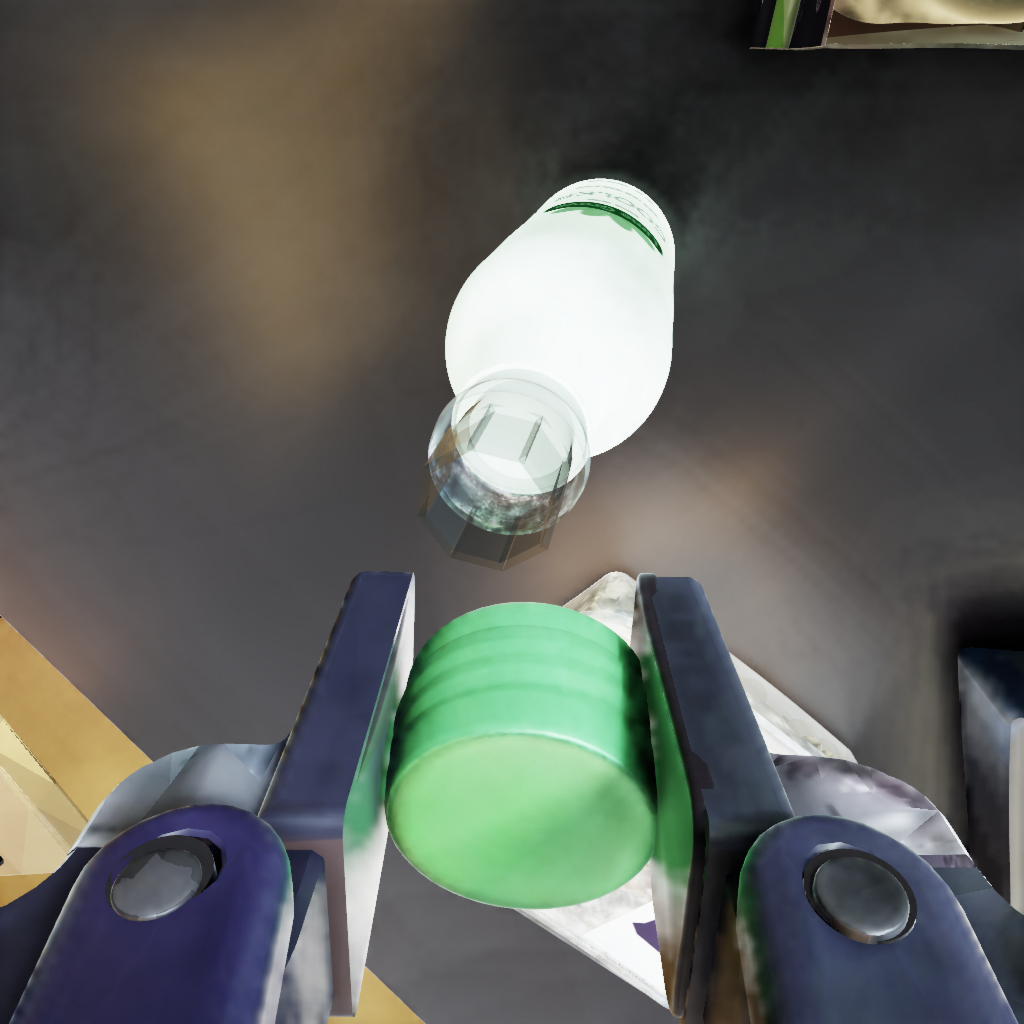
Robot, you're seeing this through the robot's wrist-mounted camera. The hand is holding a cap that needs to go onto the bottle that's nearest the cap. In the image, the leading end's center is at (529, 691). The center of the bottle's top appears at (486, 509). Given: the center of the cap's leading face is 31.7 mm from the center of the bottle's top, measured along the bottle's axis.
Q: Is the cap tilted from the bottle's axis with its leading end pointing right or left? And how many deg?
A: Left, 7°
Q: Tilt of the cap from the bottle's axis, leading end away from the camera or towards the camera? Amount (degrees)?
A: Away, 2°
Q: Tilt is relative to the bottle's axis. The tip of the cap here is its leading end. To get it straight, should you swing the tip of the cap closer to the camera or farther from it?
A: closer
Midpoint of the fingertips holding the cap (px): (529, 650)
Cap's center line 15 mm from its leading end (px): (522, 806)
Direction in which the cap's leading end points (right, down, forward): [0.06, -0.50, 0.86]
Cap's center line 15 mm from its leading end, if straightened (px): (500, 804)
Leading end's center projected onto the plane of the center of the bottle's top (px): (568, 537)
